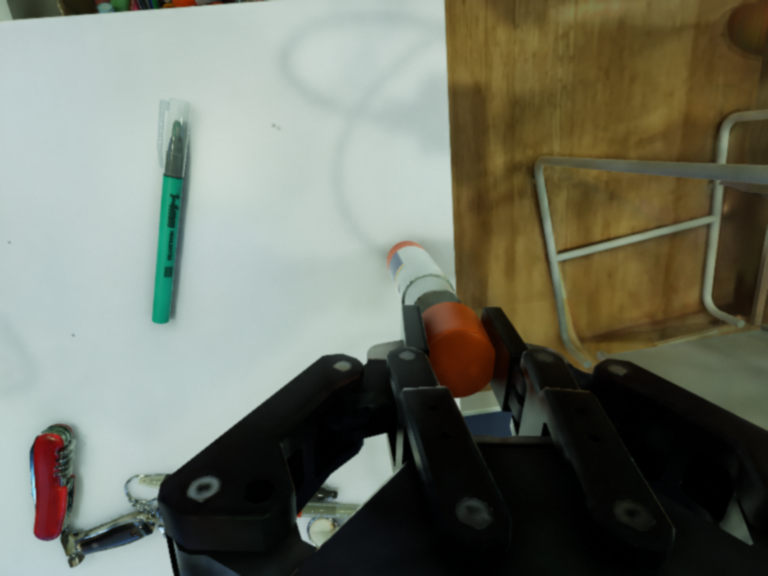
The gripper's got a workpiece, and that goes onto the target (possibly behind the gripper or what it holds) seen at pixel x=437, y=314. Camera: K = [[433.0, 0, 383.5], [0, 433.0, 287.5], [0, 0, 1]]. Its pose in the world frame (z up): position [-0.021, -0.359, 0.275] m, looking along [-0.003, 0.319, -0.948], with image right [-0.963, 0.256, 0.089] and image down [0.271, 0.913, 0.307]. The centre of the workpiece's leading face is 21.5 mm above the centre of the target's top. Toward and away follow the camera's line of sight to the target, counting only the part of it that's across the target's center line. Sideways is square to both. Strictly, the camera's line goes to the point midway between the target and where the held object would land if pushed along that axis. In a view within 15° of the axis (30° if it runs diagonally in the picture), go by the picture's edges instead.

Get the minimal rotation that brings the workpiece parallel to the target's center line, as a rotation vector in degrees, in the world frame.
[0, -5, 0]
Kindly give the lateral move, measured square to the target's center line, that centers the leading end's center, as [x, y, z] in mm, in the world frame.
[-0.2, 0.3, 0.0]
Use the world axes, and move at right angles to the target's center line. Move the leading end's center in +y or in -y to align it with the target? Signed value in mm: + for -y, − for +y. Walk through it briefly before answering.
Move right ≈ 0.1 mm, along [-0.97, -0.25, 0.00]
Move away from the camera ≈ 0.4 mm, along [-0.25, 0.97, 0.00]
y: 0.1 × -0.25 + 0.4 × 0.97 = 0.4 mm
So: -0.4
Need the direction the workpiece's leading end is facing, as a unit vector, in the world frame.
[-0.09, 0.00, -1.00]
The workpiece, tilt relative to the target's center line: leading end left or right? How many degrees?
5° right
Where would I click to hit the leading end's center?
(447, 333)
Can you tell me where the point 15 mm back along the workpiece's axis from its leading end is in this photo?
(453, 351)
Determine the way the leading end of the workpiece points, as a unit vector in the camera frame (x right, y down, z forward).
[0.00, -0.33, 0.94]
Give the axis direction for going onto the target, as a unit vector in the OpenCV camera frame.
[-0.09, -0.31, 0.95]
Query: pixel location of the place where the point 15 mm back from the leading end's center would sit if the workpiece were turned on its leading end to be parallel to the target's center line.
(457, 350)
